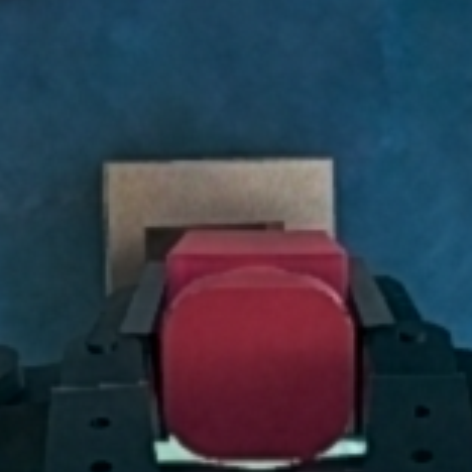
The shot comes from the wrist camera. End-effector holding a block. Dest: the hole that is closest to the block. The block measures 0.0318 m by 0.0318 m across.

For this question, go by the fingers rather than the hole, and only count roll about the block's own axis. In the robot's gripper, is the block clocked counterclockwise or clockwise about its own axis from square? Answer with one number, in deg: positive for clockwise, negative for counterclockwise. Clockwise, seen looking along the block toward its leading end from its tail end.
2
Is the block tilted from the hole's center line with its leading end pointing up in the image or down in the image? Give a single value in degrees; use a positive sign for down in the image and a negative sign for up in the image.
-1
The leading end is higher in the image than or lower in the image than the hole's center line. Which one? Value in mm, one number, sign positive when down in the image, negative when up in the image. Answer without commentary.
1
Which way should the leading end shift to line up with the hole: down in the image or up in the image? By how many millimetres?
up, 1 mm
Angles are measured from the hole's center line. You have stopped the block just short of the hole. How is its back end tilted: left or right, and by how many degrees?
Left, 13°
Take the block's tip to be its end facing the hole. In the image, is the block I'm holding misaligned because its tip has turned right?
Yes
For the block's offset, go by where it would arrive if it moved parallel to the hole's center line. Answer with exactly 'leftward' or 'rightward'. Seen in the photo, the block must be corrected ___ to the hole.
leftward
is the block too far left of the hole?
no
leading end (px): (257, 299)
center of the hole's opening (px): (217, 294)
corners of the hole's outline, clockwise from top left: (144, 227), (284, 221), (287, 355), (150, 365)
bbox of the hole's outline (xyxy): [144, 221, 287, 365]
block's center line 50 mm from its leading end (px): (257, 361)
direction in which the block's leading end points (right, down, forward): [-0.01, 0.11, 0.99]
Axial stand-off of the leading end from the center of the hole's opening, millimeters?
Can't tell exactly when looking along the axis: roughly 0 to 10 mm. A look from the side would settle it.
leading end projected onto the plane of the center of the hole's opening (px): (253, 296)
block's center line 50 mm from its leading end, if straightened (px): (326, 355)
